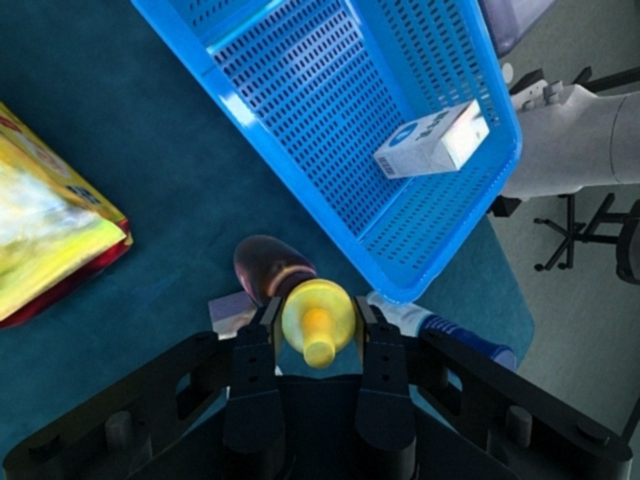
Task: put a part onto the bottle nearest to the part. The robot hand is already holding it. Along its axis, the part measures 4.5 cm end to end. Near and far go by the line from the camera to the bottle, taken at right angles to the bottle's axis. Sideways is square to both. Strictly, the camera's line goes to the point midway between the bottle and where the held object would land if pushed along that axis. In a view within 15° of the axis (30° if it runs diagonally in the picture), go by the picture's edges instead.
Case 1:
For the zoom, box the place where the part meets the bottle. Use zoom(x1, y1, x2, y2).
zoom(240, 220, 430, 410)
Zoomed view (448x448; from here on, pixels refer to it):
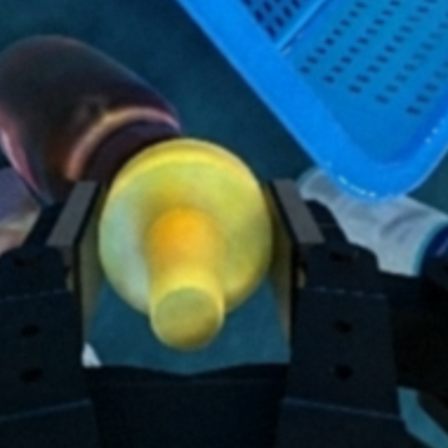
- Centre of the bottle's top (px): (158, 192)
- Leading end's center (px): (185, 216)
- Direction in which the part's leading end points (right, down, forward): [-0.01, -0.14, 0.99]
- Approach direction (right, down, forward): [-0.44, -0.12, 0.89]
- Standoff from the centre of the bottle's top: 0.0176 m
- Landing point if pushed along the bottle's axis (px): (157, 193)
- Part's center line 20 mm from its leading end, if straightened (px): (224, 249)
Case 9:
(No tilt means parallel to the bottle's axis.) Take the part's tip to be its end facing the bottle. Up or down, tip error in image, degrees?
Up 18°
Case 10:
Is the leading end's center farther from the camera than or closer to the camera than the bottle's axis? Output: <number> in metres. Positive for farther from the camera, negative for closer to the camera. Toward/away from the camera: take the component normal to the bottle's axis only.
-0.0002
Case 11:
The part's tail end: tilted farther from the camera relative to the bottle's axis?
No
